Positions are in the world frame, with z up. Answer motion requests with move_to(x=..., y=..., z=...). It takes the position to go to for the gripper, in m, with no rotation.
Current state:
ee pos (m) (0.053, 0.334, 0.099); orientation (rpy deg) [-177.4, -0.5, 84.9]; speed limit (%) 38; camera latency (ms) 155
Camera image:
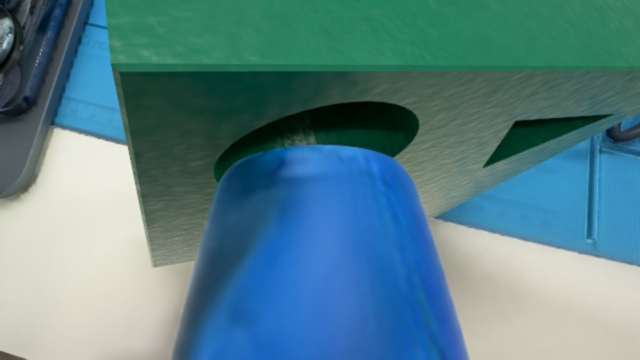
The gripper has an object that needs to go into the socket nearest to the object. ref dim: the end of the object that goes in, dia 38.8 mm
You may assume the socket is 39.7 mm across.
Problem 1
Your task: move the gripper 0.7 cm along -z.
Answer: move_to(x=0.053, y=0.334, z=0.092)
